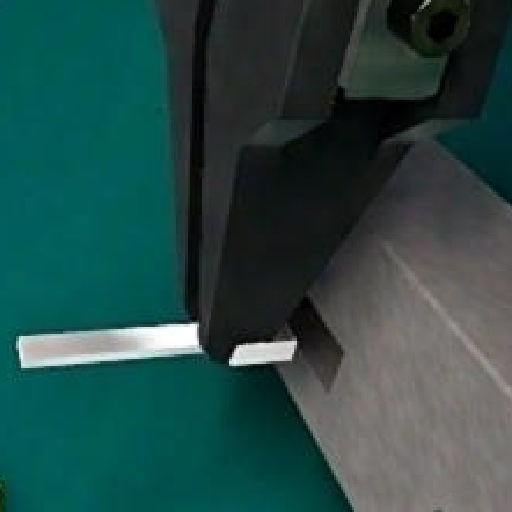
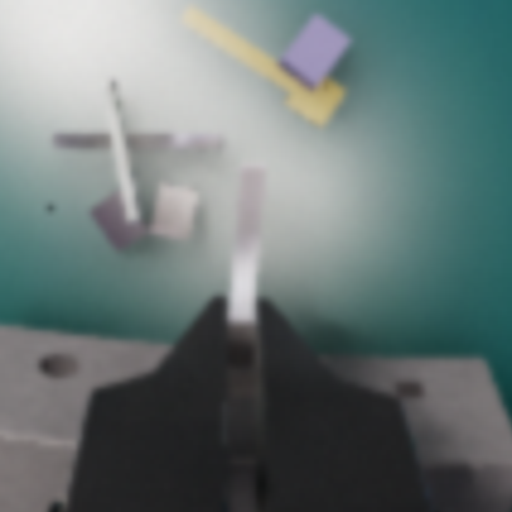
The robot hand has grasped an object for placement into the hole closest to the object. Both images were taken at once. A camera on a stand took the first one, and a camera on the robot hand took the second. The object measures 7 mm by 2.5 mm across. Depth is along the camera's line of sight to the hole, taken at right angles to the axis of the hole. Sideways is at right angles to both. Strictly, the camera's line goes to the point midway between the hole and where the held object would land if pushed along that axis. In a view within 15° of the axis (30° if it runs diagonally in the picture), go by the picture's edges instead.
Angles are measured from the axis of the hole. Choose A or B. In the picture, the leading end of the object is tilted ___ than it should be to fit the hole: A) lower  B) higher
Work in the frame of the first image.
B
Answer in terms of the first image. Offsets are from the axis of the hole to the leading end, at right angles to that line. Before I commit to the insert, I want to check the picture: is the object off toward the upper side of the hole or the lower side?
It's off toward the upper side in the picture.
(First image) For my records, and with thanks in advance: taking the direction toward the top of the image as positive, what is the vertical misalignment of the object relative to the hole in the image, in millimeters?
+1 mm
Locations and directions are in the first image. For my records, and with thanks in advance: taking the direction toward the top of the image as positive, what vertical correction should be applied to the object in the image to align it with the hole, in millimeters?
-1 mm
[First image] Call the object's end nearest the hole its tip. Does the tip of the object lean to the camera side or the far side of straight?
It leans to the camera side, by 2°.
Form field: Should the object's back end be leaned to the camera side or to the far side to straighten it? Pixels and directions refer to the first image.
The back end should be leaned 2° to the camera side.
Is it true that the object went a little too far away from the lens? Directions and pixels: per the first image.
No
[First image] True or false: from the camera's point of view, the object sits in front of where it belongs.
True
